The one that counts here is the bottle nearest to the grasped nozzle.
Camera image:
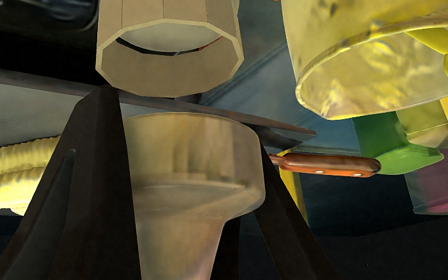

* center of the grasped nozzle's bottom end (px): [174, 143]
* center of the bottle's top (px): [169, 64]
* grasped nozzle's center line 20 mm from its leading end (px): [178, 222]
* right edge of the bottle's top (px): [242, 61]
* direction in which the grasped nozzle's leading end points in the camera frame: [-0.06, -0.86, 0.51]
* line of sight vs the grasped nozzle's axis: 68.5°
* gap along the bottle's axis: 18 mm
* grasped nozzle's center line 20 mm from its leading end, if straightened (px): [178, 222]
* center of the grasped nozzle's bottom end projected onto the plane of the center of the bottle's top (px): [171, 82]

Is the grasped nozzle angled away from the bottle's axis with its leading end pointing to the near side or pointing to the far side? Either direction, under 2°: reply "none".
none

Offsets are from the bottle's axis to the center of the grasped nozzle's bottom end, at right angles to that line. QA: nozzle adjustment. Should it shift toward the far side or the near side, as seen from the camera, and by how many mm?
Near side, 10 mm

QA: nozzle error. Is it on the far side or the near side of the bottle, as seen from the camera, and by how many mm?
Far side, 10 mm
